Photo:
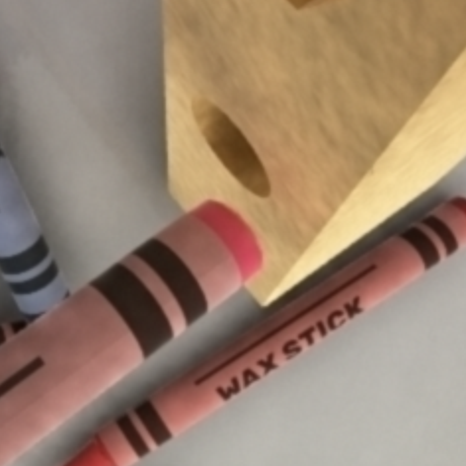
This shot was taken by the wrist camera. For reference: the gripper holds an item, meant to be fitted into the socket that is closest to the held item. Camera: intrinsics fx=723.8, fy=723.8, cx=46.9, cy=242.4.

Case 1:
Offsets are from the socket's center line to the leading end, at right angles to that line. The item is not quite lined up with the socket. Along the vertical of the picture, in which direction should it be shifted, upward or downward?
Upward
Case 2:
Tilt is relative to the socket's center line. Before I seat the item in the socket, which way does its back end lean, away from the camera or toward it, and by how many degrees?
Toward the camera, by 11 degrees.
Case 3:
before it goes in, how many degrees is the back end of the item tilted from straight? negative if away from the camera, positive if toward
+11°
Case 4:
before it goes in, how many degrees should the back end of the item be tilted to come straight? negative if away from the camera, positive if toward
-11°
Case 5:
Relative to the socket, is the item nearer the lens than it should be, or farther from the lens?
Nearer
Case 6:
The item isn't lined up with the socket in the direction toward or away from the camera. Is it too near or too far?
Too near
